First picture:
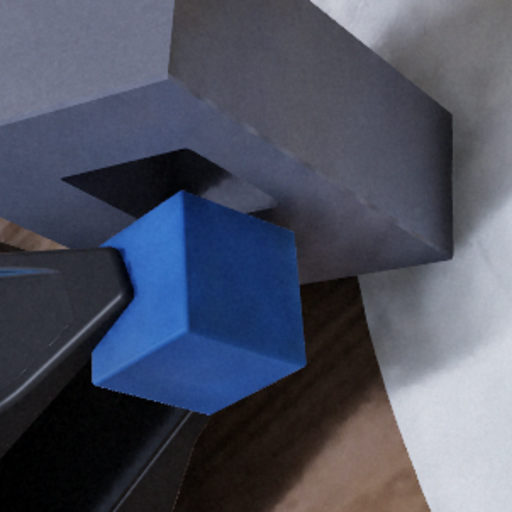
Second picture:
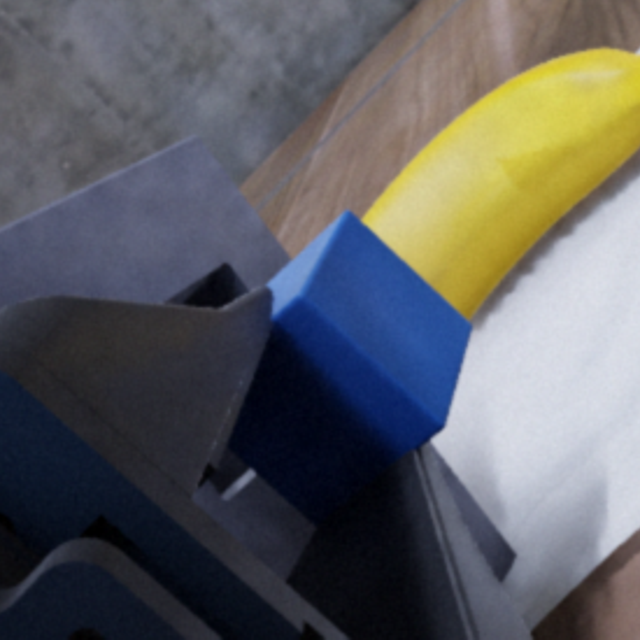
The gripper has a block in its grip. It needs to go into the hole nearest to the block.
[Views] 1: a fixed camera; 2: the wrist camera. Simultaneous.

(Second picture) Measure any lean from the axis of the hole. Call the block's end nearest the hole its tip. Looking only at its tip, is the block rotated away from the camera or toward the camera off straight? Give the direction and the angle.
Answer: Toward the camera, 11°

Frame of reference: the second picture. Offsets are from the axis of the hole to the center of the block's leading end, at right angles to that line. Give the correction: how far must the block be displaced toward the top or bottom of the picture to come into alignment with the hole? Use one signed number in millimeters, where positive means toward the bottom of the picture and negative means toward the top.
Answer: -9.0 mm

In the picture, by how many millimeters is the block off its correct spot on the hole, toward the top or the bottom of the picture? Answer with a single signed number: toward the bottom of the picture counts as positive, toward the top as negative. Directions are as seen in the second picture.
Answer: +9.0 mm

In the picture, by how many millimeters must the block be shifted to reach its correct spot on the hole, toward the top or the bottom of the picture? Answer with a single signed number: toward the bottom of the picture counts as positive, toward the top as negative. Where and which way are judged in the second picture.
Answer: -9.0 mm

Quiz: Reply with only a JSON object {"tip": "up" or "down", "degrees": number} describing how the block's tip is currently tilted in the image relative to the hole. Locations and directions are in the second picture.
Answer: {"tip": "down", "degrees": 3}

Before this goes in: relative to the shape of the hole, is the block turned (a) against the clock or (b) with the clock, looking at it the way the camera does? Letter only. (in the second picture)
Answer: a

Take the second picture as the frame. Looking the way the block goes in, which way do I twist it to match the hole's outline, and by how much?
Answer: Clockwise, 14°
